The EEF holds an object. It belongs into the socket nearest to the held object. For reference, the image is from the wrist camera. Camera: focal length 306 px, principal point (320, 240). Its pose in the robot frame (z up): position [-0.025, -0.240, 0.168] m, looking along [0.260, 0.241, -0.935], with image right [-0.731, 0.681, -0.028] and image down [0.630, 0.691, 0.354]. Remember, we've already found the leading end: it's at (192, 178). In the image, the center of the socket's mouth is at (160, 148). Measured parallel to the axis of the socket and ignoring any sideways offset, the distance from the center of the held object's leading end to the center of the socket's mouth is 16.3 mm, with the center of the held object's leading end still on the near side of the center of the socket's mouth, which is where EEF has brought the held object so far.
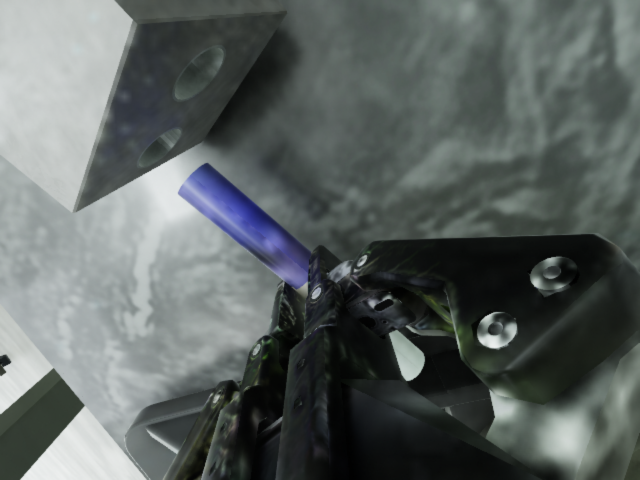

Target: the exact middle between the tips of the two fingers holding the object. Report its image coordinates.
(314, 277)

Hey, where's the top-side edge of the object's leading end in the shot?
(207, 161)

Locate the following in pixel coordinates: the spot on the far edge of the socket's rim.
(166, 153)

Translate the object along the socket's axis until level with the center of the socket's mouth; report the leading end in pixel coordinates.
(160, 147)

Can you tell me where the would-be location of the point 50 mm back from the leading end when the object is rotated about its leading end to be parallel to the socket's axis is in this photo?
(279, 260)

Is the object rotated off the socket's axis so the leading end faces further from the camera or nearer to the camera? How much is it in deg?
Further, 4°

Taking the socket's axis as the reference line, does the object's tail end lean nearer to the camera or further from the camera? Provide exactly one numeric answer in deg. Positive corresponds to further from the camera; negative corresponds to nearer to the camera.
-4

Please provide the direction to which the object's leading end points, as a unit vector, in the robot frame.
[0.10, -0.99, -0.04]

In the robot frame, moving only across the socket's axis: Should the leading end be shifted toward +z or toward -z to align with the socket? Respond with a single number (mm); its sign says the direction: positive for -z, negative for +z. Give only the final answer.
0

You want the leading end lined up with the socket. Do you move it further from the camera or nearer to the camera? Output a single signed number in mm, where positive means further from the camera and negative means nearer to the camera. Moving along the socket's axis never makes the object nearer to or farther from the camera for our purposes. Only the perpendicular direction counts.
0

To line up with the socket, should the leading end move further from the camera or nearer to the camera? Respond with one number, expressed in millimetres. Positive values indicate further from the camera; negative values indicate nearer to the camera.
0

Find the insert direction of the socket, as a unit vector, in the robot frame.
[0.00, -1.00, 0.00]

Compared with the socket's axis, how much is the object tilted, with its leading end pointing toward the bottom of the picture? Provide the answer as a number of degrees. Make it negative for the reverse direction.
+5

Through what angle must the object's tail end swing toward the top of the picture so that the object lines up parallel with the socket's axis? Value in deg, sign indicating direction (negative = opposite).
-5
